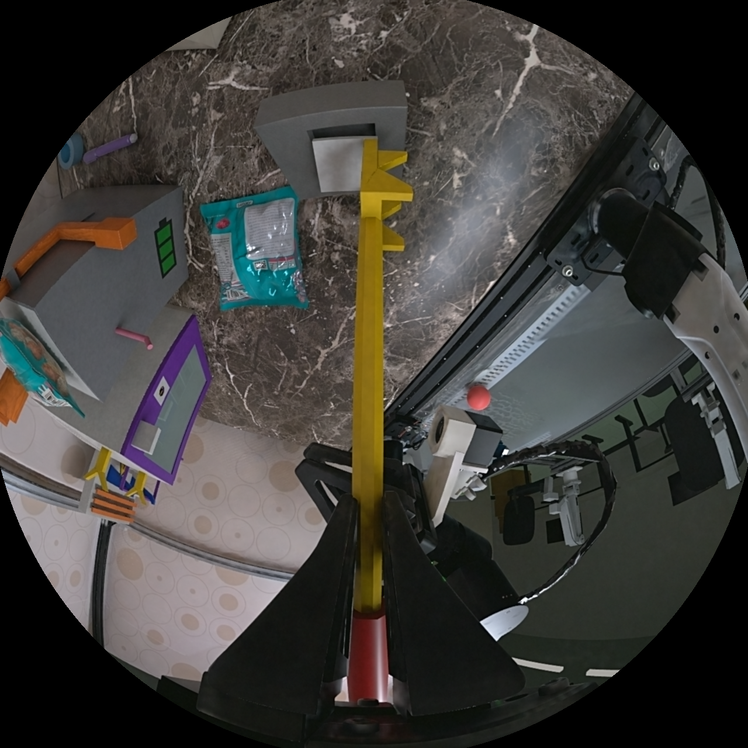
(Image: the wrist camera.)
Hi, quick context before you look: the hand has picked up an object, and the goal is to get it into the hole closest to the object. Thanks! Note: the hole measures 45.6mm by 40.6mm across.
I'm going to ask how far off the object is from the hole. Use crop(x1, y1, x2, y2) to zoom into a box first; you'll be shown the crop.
crop(200, 120, 520, 440)
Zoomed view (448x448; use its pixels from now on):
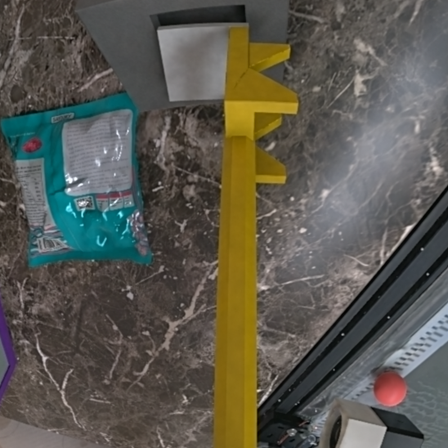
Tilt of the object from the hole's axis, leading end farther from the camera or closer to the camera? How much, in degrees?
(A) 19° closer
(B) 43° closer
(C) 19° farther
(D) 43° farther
C
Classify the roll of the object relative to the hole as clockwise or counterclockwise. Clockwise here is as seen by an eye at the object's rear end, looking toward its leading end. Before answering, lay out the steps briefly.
Across its leading end, its midline runs from (164, 63) to (247, 61)
Matched to the hole, that would run from (165, 65) to (247, 59)
So it's rolled about 3° clockwise
So: clockwise
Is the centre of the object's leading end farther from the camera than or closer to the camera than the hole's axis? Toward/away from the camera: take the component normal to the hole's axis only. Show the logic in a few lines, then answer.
Leading end at (205, 61), hole at (203, 39)
Gap along the axis ≈ 10.2 mm
Pushed straight in, it lands at (206, 46)
Its miss has a component of 6.9 px farther from the camera
Scale that way ≈ 1.27 px/mm
Offset = 6.9 / 1.27 = 5.4 mm
So: farther
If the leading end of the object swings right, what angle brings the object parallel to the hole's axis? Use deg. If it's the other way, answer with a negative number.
-4
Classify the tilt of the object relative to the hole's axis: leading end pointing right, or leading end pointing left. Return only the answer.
right
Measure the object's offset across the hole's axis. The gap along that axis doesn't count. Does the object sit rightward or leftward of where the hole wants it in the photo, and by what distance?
Rightward, 1.4 mm
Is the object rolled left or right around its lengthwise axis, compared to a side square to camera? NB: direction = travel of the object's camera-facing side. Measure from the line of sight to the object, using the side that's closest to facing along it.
left
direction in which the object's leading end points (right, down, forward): [0.01, -0.98, 0.22]
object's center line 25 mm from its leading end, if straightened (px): (205, 101)
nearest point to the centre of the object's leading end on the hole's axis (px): (203, 54)
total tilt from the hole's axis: 19°
